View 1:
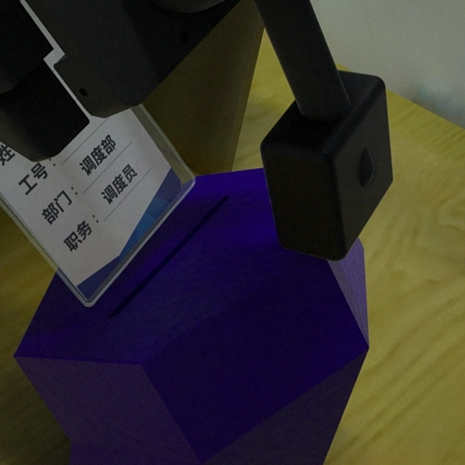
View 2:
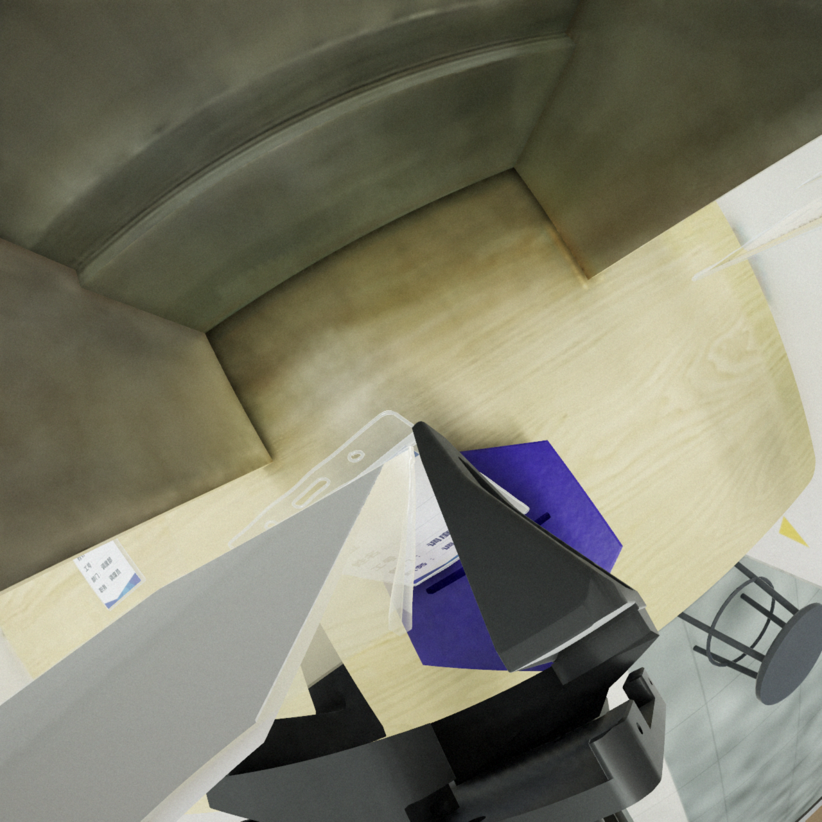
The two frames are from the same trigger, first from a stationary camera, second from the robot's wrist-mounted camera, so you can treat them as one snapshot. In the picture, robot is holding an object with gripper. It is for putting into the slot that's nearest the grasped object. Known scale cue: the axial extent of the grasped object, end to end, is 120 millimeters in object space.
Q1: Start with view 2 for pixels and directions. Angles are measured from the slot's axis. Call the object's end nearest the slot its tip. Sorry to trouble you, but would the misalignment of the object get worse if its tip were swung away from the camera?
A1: No
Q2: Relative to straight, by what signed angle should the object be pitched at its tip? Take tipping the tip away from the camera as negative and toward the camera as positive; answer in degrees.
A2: -8°
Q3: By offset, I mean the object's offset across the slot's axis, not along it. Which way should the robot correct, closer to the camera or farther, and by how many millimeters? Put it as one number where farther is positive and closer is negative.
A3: -7.1 mm
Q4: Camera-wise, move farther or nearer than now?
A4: Nearer
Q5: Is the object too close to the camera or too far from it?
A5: Too far
